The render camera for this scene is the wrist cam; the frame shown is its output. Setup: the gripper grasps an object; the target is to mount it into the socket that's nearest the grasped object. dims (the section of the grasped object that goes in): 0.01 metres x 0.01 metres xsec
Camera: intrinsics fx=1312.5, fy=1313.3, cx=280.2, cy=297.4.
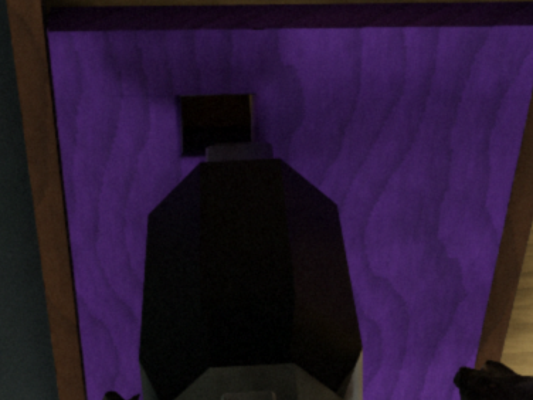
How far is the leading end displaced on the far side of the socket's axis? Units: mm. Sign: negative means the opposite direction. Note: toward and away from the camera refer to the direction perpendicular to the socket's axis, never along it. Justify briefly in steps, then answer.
Leading end at [240, 162], socket at [217, 127]
Gap along the axis ≈ 3.3 mm
Pushed straight in, it lands at [238, 148]
Its miss has a component of 22.3 px to the far side
Scale that way ≈ 5.06 px/mm
Offset = 22.3 / 5.06 = 4.4 mm
=> +4.4

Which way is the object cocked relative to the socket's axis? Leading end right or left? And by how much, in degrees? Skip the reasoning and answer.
Right, 1 degree

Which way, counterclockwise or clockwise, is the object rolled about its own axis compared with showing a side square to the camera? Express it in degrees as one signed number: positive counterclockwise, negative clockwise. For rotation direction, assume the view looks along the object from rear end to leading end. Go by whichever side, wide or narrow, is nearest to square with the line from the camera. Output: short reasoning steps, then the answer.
Across its leading end, its midline runs from [213, 163] to [266, 161]
Square to the camera, that would run from [213, 163] to [266, 160]
So it's rolled about 0°
=> 0

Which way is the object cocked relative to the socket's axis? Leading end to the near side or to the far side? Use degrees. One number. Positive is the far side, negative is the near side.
+12

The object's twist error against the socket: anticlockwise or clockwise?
The twist error is anticlockwise.

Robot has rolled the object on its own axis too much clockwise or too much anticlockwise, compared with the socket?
anticlockwise

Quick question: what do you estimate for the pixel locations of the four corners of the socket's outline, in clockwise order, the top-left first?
[178, 97], [256, 96], [254, 156], [180, 157]

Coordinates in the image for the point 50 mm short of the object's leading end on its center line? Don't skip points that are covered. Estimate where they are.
[250, 350]

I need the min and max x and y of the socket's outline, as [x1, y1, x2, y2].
[178, 96, 256, 157]

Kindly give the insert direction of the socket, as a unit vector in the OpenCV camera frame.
[-0.07, -0.71, 0.70]

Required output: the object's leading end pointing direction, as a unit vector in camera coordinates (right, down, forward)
[-0.05, -0.55, 0.83]
